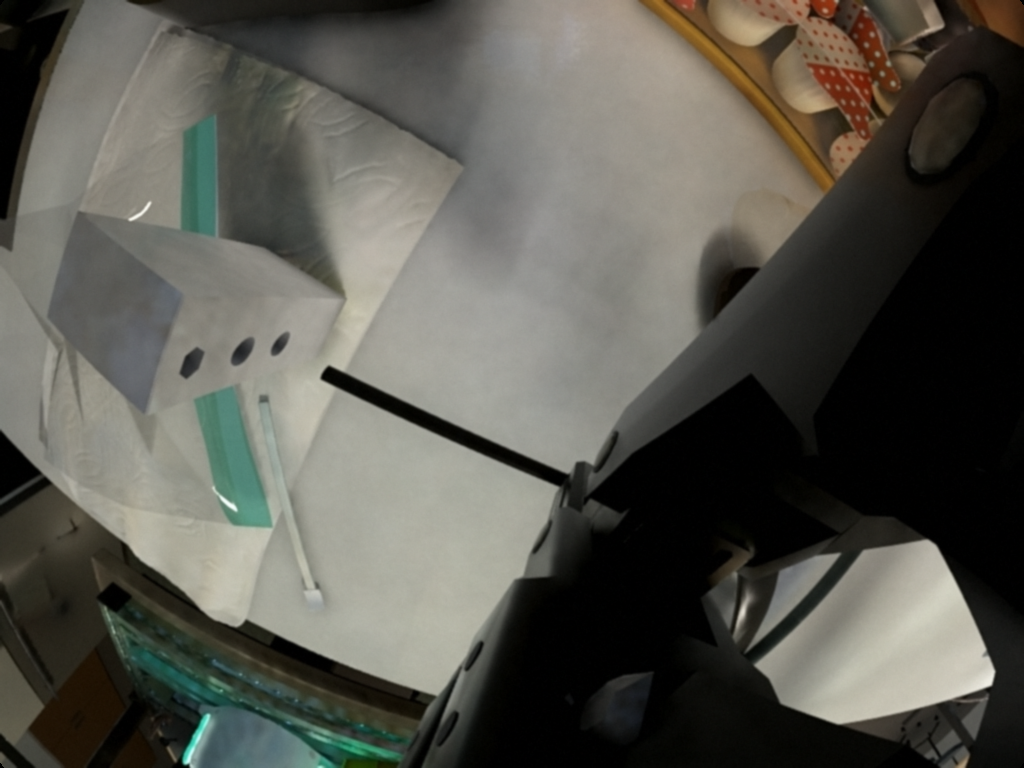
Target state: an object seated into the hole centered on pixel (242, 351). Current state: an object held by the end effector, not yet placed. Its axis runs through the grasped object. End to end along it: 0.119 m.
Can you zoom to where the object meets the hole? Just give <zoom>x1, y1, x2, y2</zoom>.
<zoom>170, 230, 430, 490</zoom>
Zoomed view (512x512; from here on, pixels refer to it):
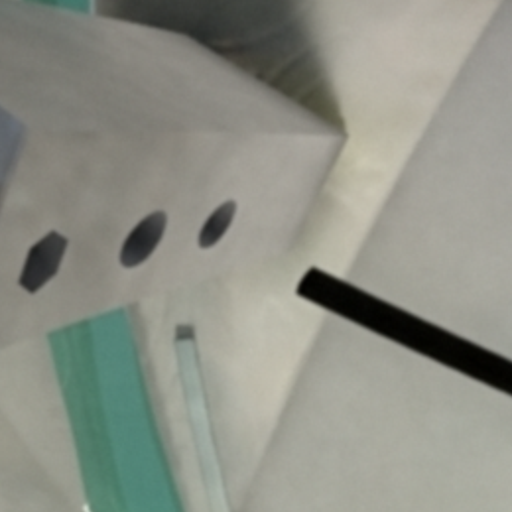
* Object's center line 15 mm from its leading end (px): (420, 336)
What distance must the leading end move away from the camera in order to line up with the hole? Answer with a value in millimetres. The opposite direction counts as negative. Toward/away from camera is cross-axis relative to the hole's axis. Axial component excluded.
3.0
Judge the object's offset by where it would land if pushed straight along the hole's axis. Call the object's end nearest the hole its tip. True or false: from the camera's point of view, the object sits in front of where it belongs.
True
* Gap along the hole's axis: 21.9 mm
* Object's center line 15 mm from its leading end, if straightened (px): (413, 348)
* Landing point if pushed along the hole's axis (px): (163, 187)
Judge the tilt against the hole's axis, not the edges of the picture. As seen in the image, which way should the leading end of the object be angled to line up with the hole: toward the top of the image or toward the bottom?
top
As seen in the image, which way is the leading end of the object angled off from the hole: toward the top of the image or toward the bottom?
bottom
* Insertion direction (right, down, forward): [-0.85, -0.51, -0.12]
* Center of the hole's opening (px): (143, 239)
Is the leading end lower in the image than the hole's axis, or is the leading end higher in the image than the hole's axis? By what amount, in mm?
6.6 mm higher
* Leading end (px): (305, 280)
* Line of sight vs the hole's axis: 65 deg
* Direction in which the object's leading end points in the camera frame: [-0.89, -0.42, -0.15]
